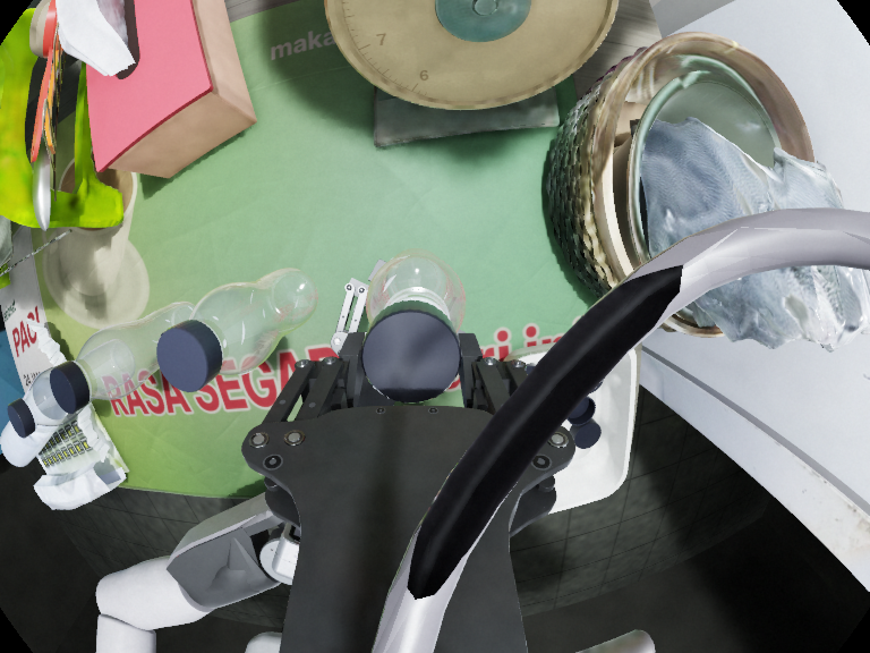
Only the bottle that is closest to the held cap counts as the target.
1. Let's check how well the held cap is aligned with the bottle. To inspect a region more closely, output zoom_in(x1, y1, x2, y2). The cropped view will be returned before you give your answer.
zoom_in(350, 270, 500, 420)
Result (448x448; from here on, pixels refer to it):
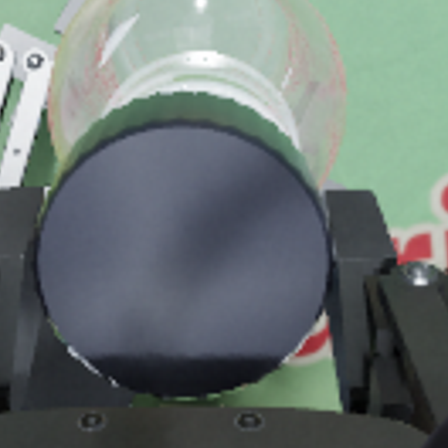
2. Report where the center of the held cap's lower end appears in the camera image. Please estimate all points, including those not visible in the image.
(184, 224)
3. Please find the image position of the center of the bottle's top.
(197, 184)
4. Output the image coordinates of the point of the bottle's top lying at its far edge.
(195, 282)
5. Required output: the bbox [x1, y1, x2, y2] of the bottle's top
[94, 83, 298, 280]
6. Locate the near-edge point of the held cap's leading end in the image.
(187, 89)
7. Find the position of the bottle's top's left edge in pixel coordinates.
(92, 182)
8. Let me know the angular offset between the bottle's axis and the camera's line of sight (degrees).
16
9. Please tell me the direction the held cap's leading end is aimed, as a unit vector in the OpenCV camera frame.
[-0.05, -0.27, 0.96]
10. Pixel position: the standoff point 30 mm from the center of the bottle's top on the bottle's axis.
(197, 245)
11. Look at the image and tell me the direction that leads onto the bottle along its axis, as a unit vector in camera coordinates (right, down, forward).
[-0.05, -0.26, 0.97]
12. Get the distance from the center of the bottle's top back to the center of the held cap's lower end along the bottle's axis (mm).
15.7
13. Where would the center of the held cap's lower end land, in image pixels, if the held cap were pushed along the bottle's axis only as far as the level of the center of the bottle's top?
(185, 195)
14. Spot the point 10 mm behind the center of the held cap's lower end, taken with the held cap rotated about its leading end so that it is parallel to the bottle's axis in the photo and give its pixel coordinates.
(184, 247)
